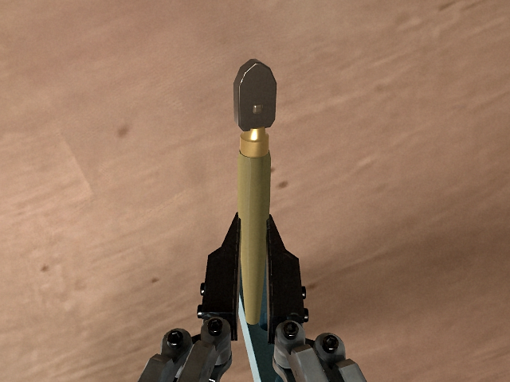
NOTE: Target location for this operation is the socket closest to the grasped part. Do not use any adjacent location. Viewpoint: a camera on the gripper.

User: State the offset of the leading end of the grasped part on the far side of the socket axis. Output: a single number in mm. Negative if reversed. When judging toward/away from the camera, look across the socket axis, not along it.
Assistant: -2
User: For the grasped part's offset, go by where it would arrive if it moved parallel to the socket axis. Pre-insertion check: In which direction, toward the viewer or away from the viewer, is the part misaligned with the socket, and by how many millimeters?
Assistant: Toward the viewer, 2 mm
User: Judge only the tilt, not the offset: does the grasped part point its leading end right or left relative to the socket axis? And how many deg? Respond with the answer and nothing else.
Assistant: Left, 1°
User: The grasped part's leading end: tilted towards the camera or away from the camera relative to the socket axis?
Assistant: Towards
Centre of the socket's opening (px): (268, 321)
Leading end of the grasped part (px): (252, 318)
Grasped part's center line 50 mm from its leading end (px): (253, 258)
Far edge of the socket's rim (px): (268, 312)
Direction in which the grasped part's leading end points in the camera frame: [-0.01, 0.82, 0.57]
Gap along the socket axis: 6 mm
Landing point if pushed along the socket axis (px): (252, 324)
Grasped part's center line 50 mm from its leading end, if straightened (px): (251, 263)
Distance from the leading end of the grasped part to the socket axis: 10 mm
